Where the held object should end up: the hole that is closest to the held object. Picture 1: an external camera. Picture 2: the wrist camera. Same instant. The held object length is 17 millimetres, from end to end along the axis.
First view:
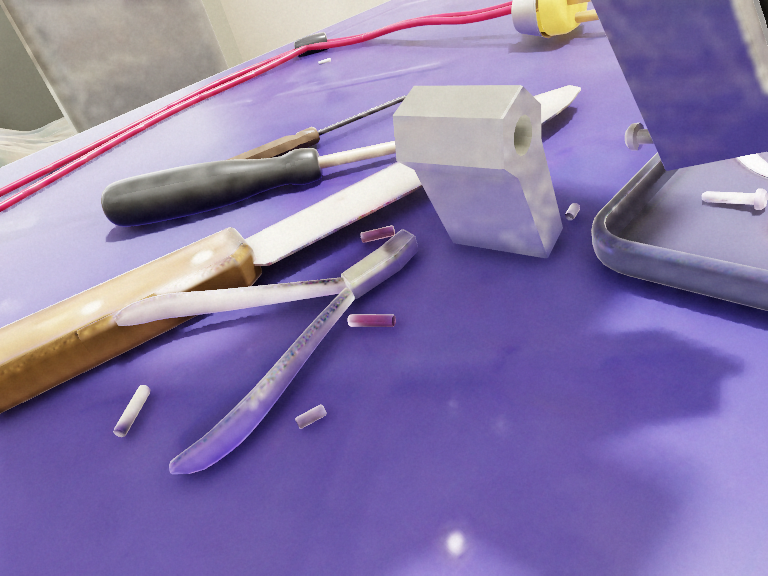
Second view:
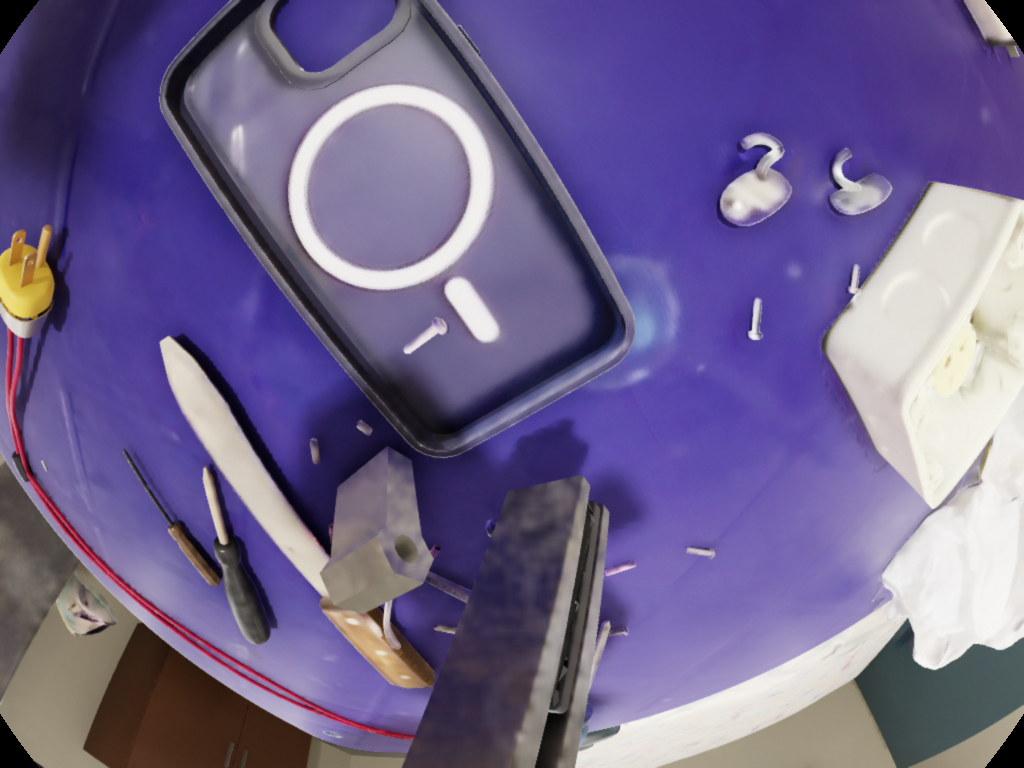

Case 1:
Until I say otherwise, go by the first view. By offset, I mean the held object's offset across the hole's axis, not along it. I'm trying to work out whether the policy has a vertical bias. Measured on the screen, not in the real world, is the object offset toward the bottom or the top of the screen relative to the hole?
Top

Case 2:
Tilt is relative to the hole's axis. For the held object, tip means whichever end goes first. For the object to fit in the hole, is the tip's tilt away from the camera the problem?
Yes

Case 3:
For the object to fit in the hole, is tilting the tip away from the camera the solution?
No

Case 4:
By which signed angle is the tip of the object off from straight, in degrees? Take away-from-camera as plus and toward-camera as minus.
+9°

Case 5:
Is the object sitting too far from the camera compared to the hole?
No

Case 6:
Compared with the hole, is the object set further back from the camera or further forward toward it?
Further forward

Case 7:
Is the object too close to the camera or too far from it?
Too close
